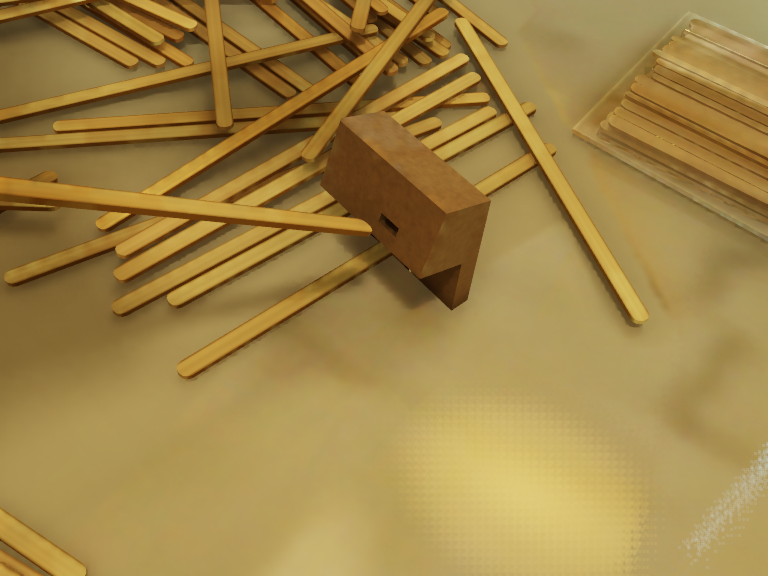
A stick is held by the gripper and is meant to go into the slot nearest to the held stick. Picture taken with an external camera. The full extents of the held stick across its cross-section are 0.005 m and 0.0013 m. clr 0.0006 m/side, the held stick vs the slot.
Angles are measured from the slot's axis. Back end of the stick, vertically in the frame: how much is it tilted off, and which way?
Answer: 15.3°, up

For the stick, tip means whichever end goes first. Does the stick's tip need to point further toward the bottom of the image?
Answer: No

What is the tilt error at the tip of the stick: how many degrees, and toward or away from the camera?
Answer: 7.2° away from the camera

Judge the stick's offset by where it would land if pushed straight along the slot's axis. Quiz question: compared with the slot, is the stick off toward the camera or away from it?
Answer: Toward it
